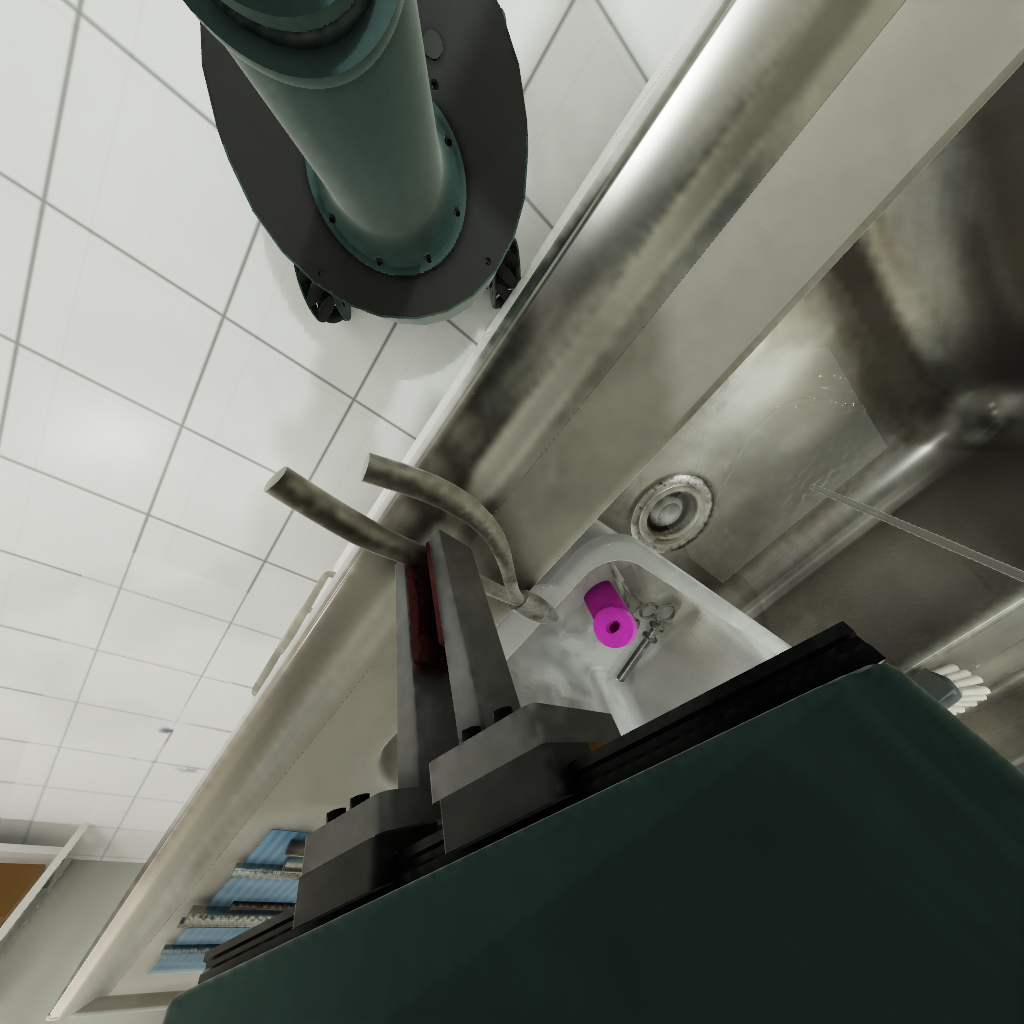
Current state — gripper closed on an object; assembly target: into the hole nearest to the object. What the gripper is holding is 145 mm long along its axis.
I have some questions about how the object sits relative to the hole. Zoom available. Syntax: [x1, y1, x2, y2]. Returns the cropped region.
[490, 550, 630, 690]
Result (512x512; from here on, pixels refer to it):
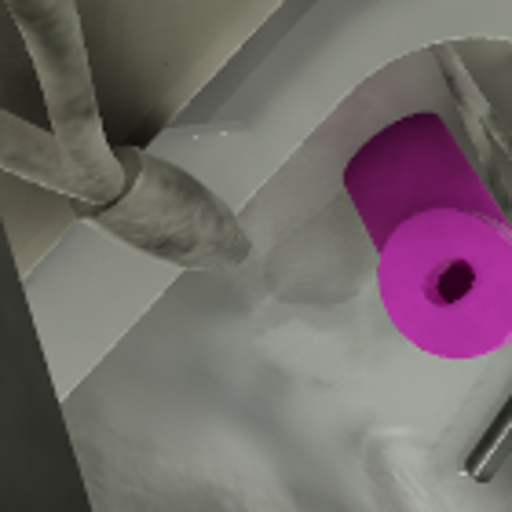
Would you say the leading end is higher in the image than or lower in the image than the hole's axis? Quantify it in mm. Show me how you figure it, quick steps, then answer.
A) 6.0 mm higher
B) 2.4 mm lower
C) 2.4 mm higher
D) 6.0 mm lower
Leading end at (232, 251), hole at (448, 281)
Gap along the axis ≈ 141.8 mm
Pushed straight in, it lands at (444, 256)
Its miss has a component of 25.3 px toward the top of the picture
Scale that way ≈ 4.24 px/mm
Offset = 25.3 / 4.24 = 6.0 mm
Final answer: A
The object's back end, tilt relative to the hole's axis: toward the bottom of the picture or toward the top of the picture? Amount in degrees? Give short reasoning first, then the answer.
Leading end at (232, 251)
50 mm back along its center line: (34, 143)
If it were straight, that would be at (71, 248)
The difference has a component of 107.5 px toward the top of the picture
At about 8.62 px/mm, that's 107.5 / 8.62 = 12.5 mm
Its back end leans asin(12.5 / 50) = 14° that way, so its leading end points toward the bottom of the picture
Final answer: Up, 14 deg
